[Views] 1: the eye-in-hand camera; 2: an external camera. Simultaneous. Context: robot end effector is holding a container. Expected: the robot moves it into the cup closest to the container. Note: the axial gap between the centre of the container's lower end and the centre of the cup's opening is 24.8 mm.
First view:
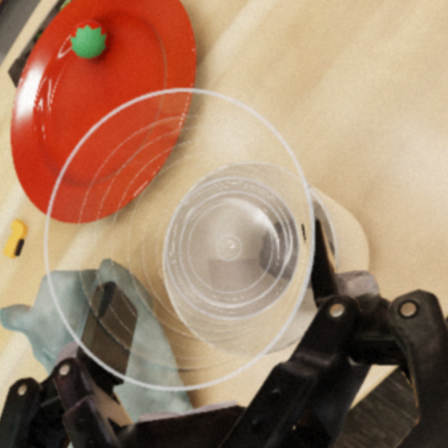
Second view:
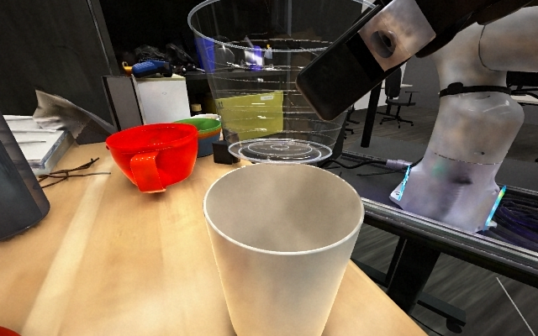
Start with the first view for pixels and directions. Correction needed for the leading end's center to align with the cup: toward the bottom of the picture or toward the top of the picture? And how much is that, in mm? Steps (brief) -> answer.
Leading end at [231, 248], cup at [241, 258]
Gap along the axis ≈ 24.8 mm
Pushed straight in, it lands at [255, 249]
Its miss has a component of 8.9 px toward the top of the picture
Scale that way ≈ 2.04 px/mm
Offset = 8.9 / 2.04 = 4.4 mm
Answer: Down, 4.4 mm
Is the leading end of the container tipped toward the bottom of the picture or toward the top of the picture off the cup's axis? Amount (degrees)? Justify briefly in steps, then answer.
Leading end at [231, 248]
50 mm back along its center line: [181, 239]
If it were straight, that would be at [163, 245]
The difference has a component of 6.3 px toward the top of the picture
At about 2.91 px/mm, that's 6.3 / 2.91 = 2.2 mm
Its back end leans asin(2.2 / 50) = 3° that way, so its leading end points toward the bottom of the picture
Answer: Down, 3°
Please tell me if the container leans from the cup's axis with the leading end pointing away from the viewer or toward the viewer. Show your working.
If it were straight, the container would be seen about 28° from end-on
It's seen about 20° from end-on
Its back end leans 28 - 20 = 8° toward the viewer, so its leading end points away from the viewer
Answer: Away
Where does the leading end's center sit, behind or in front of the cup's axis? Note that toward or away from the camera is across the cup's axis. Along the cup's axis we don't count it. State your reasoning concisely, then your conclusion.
The first view: leading end at [231, 248], cup at [241, 258]
The second view: leading end at [279, 152], cup at [281, 193]
Let g be the gap along the axis, d the offset away from the first view's camera, and s the offset downward in the first view
s ≈ -4.4 mm
In the first view it looks 4.4 mm out along the axis: 0.45 g + 0.89 d + 0.02 s = 4.4
In the second view it looks 25.4 mm out along the axis: 0.84 g - 0.52 d - 0.15 s = 25.4
Solving: g = 24.8 mm, d = -7.5 mm
Answer: In front
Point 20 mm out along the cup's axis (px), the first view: [222, 258]
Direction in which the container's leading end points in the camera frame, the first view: [0.37, 0.19, 0.91]
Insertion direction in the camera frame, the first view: [0.50, 0.15, 0.86]
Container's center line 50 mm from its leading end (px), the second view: [282, 64]
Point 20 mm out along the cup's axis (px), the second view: [282, 165]
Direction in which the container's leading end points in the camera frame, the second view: [-0.01, 0.95, 0.30]
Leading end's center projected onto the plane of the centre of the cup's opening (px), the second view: [278, 186]
